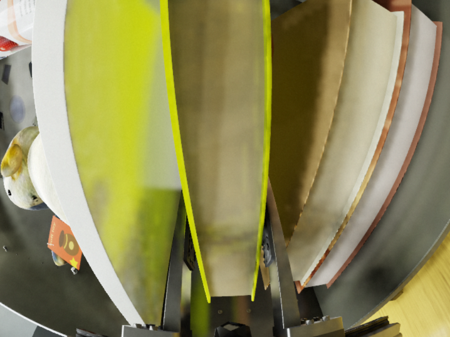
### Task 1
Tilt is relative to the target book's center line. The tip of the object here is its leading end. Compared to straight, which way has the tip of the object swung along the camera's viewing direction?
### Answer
Toward the camera
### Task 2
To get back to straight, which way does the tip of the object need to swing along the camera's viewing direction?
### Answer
Away from the camera
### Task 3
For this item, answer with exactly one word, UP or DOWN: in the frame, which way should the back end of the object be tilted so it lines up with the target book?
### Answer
UP
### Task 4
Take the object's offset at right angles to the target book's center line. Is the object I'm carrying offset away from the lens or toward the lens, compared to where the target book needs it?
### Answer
It's offset toward the lens.
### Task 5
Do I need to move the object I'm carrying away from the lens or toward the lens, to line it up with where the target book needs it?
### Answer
I need to move it away from the lens.
